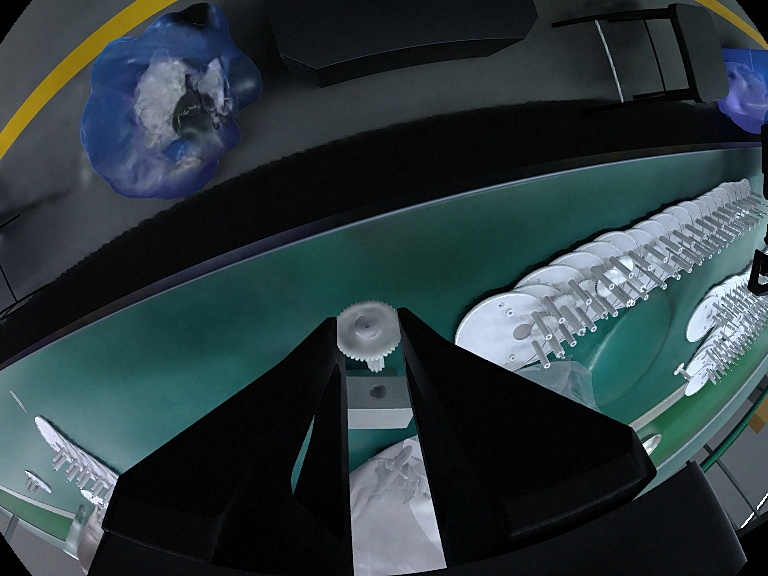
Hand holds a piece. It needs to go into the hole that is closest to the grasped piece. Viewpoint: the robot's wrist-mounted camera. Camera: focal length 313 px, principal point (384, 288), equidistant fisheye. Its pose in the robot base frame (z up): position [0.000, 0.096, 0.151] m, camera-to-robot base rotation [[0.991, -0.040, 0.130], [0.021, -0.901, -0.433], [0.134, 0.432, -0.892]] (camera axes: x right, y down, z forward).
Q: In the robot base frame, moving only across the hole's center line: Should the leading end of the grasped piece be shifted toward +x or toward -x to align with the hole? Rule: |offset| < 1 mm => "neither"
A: +x
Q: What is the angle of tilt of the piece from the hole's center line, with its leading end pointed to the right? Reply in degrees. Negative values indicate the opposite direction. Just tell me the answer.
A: 9
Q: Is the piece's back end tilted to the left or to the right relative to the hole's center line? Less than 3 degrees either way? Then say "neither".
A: left
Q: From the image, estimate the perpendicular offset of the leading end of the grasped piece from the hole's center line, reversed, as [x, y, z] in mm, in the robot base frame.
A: [3.7, 1.5, -4.0]
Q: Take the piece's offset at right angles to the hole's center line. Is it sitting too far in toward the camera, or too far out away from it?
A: Too far in toward the camera
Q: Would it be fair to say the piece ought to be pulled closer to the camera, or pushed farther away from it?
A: pushed
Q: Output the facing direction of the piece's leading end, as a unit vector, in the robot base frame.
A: [0.15, -0.90, -0.40]
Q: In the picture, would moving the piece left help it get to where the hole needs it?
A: No
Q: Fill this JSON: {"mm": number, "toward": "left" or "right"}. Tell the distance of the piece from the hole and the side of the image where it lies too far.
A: {"mm": 2.5, "toward": "left"}
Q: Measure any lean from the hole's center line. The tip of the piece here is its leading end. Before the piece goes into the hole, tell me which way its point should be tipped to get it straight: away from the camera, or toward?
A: Toward
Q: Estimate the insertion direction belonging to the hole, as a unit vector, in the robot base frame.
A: [-0.02, -0.93, -0.37]
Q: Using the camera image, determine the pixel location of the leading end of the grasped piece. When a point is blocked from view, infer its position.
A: (376, 365)
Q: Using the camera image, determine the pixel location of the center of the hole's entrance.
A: (378, 391)
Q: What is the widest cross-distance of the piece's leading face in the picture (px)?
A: 16
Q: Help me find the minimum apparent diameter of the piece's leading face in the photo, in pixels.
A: 14
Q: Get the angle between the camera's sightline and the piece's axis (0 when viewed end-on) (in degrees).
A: 26
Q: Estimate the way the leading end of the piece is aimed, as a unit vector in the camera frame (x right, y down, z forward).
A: [0.08, 0.63, 0.77]
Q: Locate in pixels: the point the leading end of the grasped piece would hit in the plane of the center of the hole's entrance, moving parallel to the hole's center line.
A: (371, 400)
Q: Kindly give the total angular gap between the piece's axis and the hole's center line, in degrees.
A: 10
